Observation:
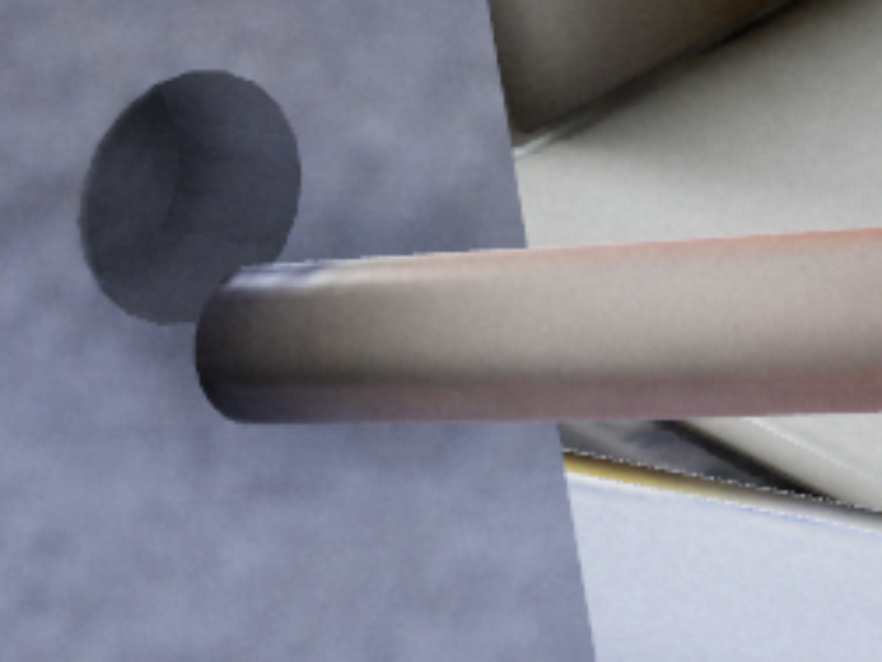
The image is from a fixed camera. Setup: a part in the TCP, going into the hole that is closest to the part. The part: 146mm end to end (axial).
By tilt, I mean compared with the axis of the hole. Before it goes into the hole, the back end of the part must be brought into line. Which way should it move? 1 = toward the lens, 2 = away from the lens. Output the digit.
1

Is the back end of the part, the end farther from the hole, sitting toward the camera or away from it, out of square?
Away from it

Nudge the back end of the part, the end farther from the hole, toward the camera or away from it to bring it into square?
Toward the camera

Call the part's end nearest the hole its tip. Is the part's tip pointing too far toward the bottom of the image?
Yes

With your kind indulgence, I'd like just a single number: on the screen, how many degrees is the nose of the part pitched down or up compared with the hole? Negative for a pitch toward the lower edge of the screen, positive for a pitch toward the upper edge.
-10°

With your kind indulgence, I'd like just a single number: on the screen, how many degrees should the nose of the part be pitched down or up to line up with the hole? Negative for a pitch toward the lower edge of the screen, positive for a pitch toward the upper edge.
+10°

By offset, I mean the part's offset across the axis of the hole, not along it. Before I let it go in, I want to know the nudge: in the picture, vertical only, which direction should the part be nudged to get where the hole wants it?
Up

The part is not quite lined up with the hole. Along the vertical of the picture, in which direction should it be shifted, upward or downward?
Upward

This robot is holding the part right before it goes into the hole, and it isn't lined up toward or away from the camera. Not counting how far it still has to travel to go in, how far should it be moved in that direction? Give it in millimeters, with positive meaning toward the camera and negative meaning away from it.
+4 mm

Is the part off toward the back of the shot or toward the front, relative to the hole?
Toward the back
